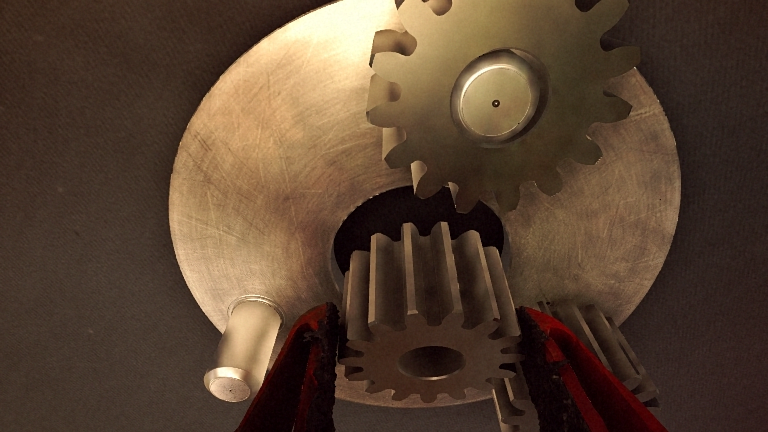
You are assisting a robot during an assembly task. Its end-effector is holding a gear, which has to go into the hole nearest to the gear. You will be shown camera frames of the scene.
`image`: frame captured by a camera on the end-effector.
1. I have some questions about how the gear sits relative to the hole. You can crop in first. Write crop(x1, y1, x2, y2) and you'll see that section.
crop(270, 102, 600, 432)
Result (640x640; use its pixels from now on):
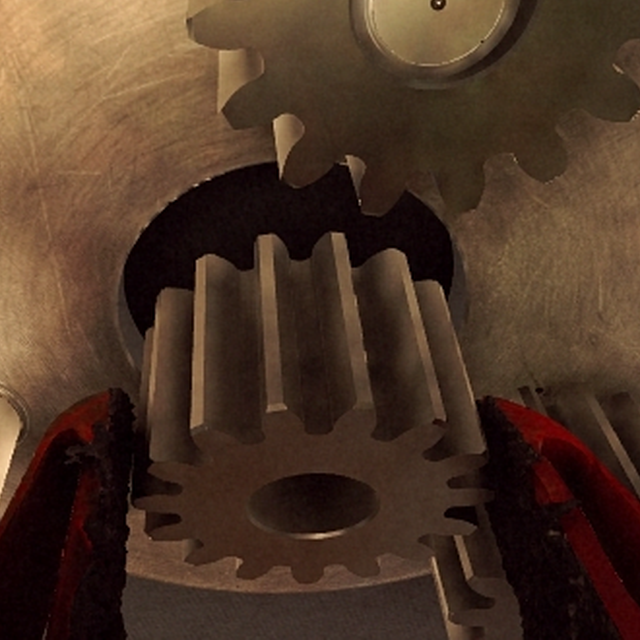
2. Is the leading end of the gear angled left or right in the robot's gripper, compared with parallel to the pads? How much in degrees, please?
0 degrees
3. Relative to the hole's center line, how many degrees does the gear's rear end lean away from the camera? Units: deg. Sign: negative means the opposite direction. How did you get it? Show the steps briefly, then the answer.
If it were straight, the gear would be seen about 41° from end-on
It's seen about 51° from end-on
Its rear end leans 51 - 41 = 10° away from the camera, so its leading end points towards the camera
Answer: +10
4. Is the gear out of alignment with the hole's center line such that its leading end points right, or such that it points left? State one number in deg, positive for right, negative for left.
+1
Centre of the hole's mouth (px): (290, 316)
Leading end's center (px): (296, 338)
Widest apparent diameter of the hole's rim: 351 px
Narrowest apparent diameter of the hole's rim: 272 px
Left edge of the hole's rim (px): (119, 334)
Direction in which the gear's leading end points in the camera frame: [0.00, -0.68, 0.74]
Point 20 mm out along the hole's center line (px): (302, 418)
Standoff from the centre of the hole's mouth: 4.6 mm
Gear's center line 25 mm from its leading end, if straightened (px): (314, 483)
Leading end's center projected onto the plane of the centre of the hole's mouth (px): (294, 317)
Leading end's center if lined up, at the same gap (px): (293, 336)
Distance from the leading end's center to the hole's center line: 0.6 mm
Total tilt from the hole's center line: 11 degrees
